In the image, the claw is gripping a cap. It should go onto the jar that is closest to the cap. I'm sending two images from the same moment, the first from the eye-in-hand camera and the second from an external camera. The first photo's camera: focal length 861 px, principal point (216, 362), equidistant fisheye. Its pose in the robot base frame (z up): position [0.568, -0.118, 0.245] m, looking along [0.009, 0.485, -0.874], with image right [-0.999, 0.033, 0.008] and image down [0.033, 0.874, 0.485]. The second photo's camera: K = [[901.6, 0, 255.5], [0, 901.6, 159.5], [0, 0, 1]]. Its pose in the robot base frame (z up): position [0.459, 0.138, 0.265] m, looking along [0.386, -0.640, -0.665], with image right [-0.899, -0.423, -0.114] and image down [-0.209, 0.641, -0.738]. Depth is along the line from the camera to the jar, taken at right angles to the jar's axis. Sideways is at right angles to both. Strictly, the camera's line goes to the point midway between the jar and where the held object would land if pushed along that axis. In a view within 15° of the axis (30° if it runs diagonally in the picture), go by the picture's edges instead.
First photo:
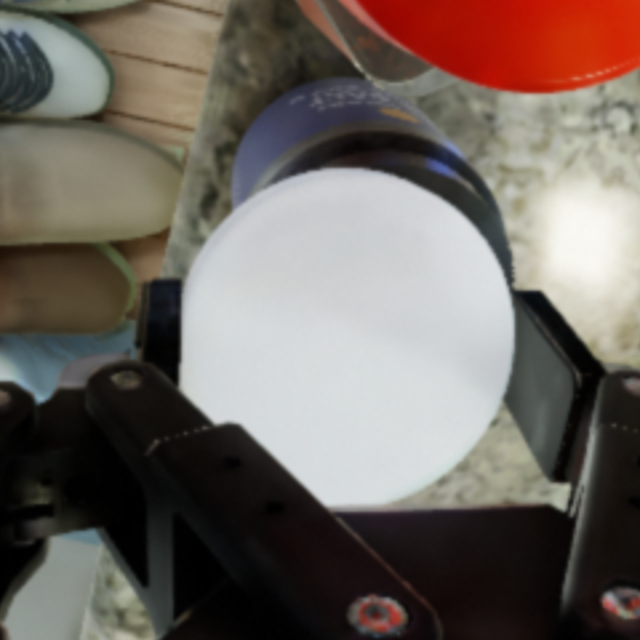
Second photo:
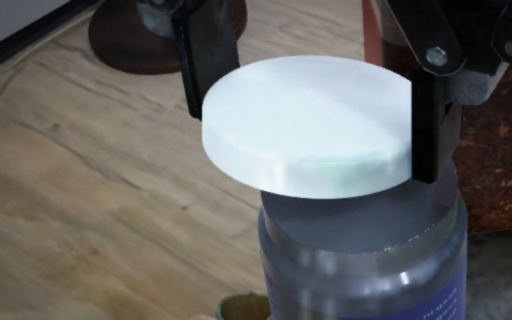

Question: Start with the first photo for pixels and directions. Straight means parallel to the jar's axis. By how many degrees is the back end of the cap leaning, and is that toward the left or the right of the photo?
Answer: 5.8°, toward the right.
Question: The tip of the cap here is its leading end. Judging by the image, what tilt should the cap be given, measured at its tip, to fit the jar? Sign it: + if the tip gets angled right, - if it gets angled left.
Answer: 5.8°
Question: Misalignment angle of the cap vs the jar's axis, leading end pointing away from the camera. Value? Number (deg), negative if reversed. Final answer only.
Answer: 11.6
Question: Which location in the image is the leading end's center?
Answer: (342, 336)
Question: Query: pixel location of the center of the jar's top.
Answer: (387, 297)
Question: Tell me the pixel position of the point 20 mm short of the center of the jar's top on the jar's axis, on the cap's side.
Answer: (406, 341)
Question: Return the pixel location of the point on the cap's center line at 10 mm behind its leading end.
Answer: (351, 349)
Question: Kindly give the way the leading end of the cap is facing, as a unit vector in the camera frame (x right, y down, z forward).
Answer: [-0.02, -0.28, 0.96]
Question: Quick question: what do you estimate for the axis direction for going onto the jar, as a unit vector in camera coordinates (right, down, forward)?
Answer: [-0.01, -0.49, 0.87]
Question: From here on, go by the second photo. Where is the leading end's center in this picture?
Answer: (315, 137)
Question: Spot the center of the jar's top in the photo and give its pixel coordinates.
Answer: (357, 179)
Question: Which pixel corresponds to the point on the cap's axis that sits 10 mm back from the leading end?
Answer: (317, 106)
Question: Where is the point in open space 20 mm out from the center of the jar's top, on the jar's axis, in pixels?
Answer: (354, 127)
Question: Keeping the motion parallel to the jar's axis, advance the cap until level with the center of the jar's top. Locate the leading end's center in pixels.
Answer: (319, 173)
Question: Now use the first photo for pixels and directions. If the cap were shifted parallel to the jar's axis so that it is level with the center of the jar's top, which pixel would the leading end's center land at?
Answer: (333, 305)
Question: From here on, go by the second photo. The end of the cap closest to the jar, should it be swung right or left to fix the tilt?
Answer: It should be swung right.
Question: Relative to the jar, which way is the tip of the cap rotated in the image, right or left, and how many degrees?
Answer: Left, 6.5 degrees
